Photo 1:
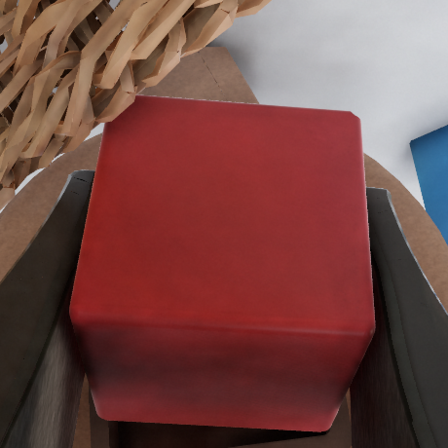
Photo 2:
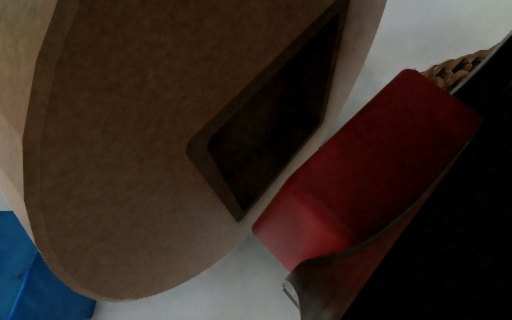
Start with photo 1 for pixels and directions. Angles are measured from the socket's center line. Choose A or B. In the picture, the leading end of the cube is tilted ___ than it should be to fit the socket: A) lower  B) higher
A
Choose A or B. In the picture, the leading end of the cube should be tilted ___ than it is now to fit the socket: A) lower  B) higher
B
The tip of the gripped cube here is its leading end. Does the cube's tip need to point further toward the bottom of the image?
No
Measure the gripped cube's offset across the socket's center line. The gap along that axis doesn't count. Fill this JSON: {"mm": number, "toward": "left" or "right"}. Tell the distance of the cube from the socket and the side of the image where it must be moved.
{"mm": 2.8, "toward": "left"}
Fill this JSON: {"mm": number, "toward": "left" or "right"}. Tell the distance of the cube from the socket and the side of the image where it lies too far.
{"mm": 2.8, "toward": "right"}
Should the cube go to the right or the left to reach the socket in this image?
The left
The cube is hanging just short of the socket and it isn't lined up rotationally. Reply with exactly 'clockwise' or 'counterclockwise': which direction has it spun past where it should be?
clockwise
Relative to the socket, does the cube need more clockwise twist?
No.
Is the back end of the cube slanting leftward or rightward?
It slants rightward.
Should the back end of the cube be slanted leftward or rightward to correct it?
It should be slanted leftward.
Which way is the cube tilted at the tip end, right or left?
Left
